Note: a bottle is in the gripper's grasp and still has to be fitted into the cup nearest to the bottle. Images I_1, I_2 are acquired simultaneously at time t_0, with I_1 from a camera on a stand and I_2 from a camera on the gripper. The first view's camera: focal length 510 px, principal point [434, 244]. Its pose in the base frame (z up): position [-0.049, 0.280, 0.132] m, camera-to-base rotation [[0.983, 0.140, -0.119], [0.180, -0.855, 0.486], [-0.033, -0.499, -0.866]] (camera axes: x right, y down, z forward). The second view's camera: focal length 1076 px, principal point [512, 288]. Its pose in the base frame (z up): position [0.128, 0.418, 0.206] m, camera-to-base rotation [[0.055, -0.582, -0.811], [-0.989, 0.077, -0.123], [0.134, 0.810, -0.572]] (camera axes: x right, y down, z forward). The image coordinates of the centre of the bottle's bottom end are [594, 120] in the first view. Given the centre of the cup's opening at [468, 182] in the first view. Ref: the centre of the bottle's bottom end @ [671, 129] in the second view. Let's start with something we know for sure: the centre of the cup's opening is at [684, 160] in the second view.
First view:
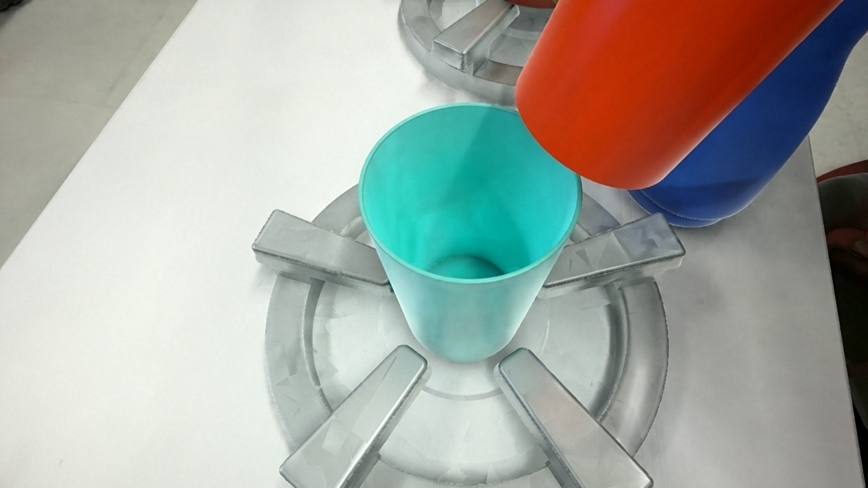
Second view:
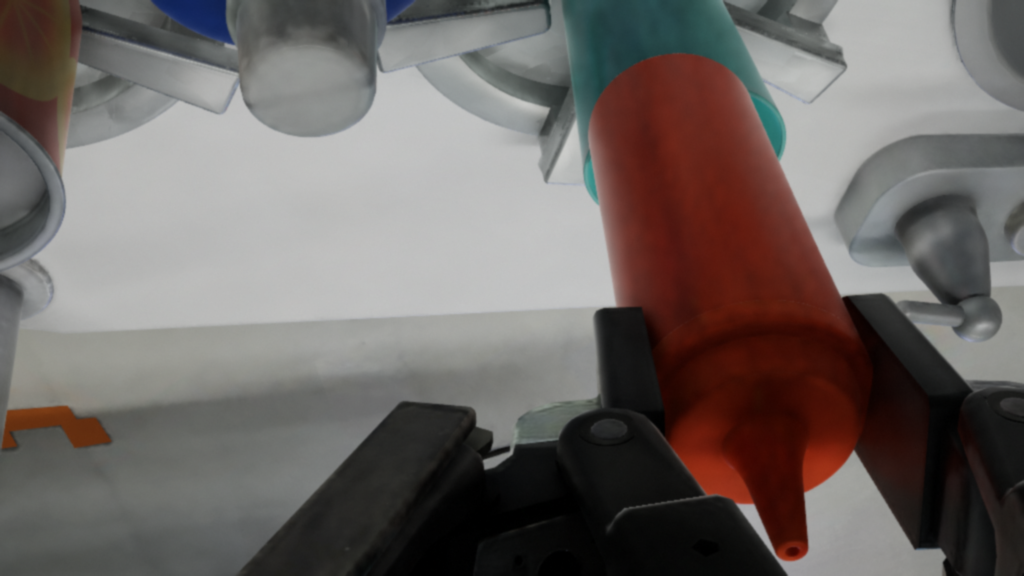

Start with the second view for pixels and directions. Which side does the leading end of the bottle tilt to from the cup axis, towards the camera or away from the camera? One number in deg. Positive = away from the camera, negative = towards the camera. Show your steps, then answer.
If it were straight, the bottle would be seen about 49° from end-on
It's seen about 30° from end-on
Its rear end leans 49 - 30 = 19° towards the camera, so its leading end points away from the camera
=> +19
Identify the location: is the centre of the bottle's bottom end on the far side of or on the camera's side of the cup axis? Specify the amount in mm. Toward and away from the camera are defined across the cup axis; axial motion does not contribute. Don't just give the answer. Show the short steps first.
The second view: leading end at [671, 129], cup at [684, 160]
The first view: leading end at [594, 120], cup at [468, 182]
Let g be the gap along the axis, d the offset away from the second view's camera, and s the offset to the right in the second view
s ≈ -0.9 mm
In the second view it looks -6.9 mm out along the axis: 0.77 g + 0.63 d = -6.9
In the first view it looks 24.1 mm across the axis (right is positive): -0.97 d + 0.26 s = 24.1
Solving: g = 11.6 mm, d = -25.1 mm
=> 25.1 mm to the camera's side
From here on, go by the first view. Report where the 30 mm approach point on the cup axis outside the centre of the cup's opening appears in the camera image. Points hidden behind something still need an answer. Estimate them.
[473, 71]
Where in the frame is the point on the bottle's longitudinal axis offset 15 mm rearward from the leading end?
[641, 58]
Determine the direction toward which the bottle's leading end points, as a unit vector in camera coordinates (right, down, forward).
[-0.29, 0.53, 0.80]
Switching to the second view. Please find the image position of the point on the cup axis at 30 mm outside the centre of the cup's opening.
[715, 262]
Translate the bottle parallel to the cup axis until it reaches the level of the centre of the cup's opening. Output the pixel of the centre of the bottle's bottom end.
[659, 90]
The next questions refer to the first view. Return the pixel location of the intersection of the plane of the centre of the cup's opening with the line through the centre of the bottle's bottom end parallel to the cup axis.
[581, 159]
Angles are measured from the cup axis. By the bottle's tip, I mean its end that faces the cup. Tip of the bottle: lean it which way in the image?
Right
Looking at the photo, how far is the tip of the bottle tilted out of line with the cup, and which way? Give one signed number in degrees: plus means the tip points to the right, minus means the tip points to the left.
-17°
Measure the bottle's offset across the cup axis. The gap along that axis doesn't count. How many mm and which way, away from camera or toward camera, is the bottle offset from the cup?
11.5 mm away from the camera.
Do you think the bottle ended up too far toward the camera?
No
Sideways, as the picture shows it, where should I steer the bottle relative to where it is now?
Further left
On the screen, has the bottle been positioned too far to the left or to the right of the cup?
It has been positioned too far to the right.
